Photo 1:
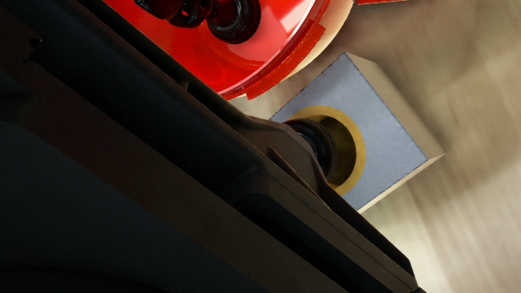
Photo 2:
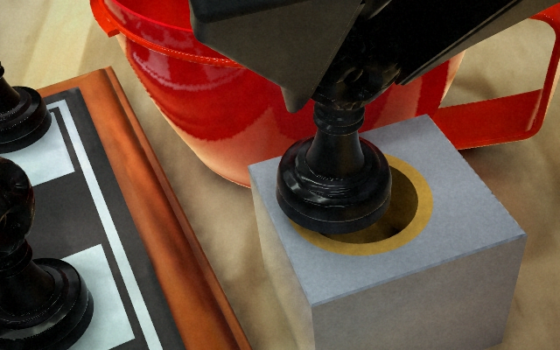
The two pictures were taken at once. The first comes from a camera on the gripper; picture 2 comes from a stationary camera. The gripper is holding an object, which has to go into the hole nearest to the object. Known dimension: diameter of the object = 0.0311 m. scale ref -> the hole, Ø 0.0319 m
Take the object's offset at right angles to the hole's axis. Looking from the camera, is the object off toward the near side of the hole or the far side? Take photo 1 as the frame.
Far side

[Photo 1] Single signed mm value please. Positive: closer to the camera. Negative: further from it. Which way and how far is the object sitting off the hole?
-7

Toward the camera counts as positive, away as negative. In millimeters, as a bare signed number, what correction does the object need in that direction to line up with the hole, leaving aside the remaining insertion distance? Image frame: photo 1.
7

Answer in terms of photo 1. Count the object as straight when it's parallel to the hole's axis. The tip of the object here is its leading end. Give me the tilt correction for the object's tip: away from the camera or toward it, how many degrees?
Toward the camera, 4°
